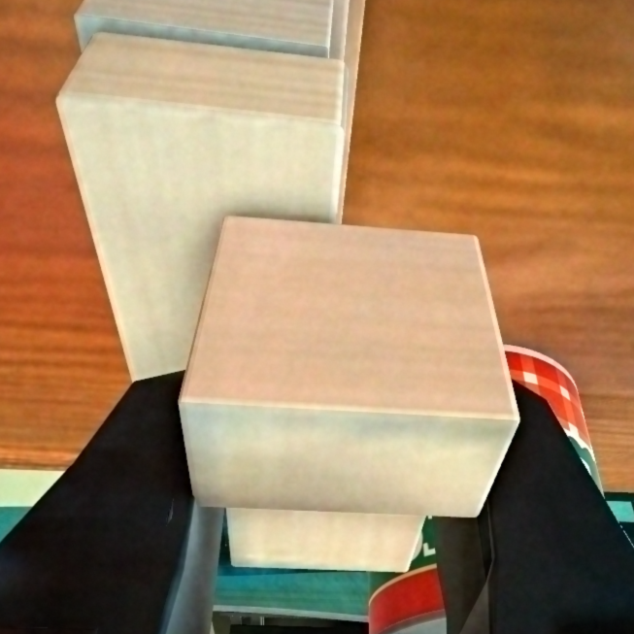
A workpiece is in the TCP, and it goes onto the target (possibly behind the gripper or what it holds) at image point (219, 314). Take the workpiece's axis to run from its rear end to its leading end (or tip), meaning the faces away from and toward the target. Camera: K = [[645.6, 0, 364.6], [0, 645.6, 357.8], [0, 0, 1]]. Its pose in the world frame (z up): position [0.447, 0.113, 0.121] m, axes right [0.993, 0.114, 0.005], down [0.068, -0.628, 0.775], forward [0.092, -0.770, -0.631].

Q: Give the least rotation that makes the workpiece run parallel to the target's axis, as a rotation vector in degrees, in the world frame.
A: [5, 0, 0]

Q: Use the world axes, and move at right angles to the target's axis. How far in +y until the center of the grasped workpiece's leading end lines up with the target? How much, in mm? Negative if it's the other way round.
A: 10

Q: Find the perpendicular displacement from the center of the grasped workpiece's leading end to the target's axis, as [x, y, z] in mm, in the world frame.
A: [-16.9, 10.1, 0.0]

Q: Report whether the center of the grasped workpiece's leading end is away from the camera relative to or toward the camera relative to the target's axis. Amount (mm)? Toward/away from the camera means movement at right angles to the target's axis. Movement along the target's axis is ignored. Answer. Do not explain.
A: away, 9 mm

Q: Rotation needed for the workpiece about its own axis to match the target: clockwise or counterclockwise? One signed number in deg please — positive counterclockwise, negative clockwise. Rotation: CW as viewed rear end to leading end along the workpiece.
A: -0.5

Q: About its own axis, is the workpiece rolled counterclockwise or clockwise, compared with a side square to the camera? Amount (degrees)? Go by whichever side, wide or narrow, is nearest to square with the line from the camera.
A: clockwise, 3.1°

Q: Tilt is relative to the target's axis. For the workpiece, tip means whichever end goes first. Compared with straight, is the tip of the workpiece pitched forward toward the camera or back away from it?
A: The tip is pitched back away from the camera.

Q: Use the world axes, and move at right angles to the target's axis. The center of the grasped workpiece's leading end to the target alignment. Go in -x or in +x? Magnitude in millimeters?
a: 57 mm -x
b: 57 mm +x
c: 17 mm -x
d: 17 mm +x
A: c
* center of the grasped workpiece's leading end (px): [334, 392]
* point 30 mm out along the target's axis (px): [181, 515]
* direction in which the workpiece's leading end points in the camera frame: [-0.02, -0.72, 0.70]
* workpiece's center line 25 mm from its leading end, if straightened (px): [329, 556]
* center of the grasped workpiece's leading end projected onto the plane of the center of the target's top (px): [335, 367]
